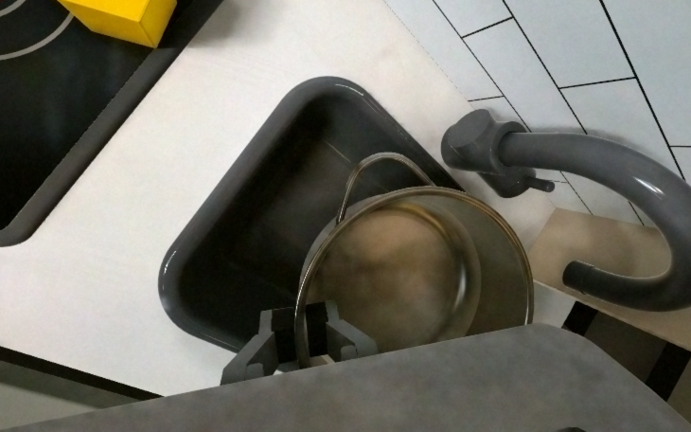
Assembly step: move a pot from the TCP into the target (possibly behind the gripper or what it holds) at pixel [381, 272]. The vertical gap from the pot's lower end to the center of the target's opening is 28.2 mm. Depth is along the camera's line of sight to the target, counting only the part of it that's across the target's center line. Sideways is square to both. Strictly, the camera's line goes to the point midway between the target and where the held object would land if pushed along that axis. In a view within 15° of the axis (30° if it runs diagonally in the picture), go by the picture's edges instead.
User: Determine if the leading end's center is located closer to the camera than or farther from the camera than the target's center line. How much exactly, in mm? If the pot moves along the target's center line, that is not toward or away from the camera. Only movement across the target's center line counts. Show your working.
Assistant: Leading end at (388, 282), target at (381, 272)
Gap along the axis ≈ 28.2 mm
Pushed straight in, it lands at (369, 266)
Its miss has a component of 13.1 px closer to the camera
Scale that way ≈ 1.18 px/mm
Offset = 13.1 / 1.18 = 11.1 mm
=> closer, 11.1 mm
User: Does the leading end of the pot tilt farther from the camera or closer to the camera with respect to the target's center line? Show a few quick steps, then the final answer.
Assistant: Leading end at (388, 282)
50 mm back along its center line: (423, 314)
If it were straight, that would be at (438, 322)
The difference has a component of 15.5 px closer to the camera
At about 1.54 px/mm, that's 15.5 / 1.54 = 10.1 mm
Its back end leans asin(10.1 / 50) = 12° that way, so its leading end points farther from the camera
=> farther
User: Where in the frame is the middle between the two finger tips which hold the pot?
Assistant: (299, 315)
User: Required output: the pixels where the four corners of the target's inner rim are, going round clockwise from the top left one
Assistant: (330, 65), (521, 253), (417, 417), (150, 303)
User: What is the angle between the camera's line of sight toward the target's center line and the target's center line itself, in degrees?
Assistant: 35°
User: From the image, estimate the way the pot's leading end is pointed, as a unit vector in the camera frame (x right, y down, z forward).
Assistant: [-0.25, -0.07, 0.97]
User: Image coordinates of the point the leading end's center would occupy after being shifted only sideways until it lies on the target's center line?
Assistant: (402, 288)
